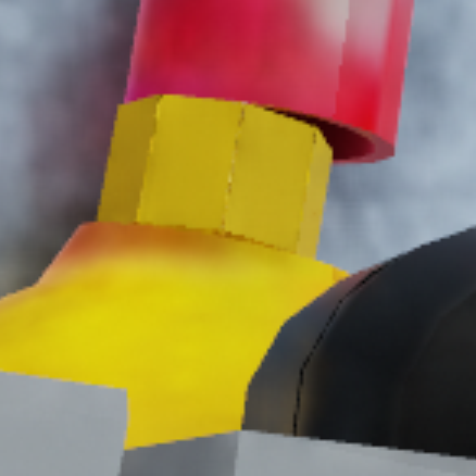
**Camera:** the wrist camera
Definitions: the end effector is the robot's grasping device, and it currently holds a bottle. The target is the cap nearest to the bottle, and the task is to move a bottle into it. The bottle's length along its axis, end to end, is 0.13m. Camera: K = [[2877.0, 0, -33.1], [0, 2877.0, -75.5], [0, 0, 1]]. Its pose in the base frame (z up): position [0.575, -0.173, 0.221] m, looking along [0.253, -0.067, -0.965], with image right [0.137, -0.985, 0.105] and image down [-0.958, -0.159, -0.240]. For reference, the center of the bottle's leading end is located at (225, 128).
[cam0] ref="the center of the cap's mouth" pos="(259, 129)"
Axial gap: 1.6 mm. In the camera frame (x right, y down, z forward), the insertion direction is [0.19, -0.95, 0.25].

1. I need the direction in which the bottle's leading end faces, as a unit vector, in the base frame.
[1.00, -0.06, -0.05]
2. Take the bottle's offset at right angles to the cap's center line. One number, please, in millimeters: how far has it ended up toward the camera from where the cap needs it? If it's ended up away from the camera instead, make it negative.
+6 mm
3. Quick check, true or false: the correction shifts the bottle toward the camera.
False
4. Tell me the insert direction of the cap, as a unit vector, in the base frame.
[1.00, -0.05, 0.01]
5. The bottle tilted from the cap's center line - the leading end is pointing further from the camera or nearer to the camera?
Further
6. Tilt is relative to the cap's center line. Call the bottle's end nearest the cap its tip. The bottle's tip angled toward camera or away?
away
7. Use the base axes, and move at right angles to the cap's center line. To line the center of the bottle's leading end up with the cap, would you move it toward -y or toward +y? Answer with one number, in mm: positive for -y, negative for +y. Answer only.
3
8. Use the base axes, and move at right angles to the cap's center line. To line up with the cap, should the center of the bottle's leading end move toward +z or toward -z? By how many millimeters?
-z, 6 mm
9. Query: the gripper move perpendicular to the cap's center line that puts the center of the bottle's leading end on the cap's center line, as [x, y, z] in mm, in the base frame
[-0.1, -3.3, -5.5]
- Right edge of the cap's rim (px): (376, 149)
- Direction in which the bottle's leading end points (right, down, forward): [0.19, -0.93, 0.31]
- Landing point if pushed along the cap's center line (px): (229, 106)
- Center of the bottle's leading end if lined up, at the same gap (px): (256, 150)
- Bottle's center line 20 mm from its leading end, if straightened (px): (176, 411)
